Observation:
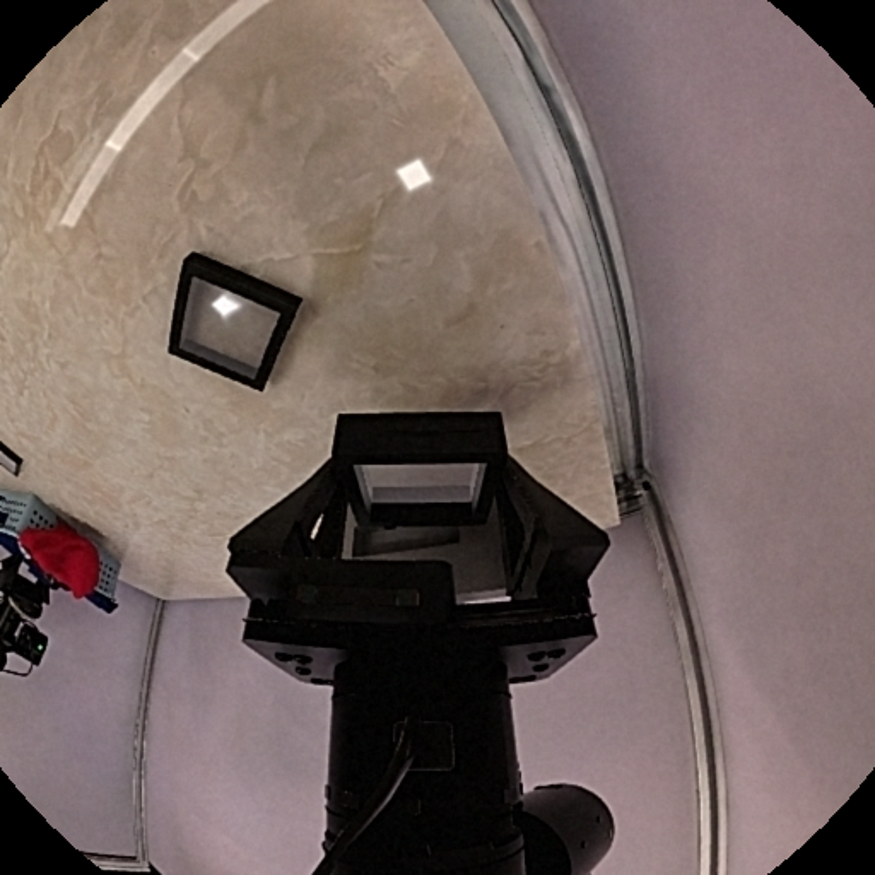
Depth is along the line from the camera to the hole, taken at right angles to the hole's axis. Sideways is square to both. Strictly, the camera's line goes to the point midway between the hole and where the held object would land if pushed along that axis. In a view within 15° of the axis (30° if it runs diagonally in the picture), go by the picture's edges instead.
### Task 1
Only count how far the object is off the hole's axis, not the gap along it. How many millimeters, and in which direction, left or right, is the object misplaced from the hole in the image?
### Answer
18 mm, right

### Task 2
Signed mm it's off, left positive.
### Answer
-18 mm

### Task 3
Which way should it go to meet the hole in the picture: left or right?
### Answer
Left

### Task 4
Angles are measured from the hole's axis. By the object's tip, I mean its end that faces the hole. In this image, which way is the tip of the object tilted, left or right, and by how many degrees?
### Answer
Left, 14.3 degrees

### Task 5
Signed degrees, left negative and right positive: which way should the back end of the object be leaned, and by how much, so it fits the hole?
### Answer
-14.3°

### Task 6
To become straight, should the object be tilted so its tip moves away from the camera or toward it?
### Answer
It should be tilted so its tip moves toward the camera.
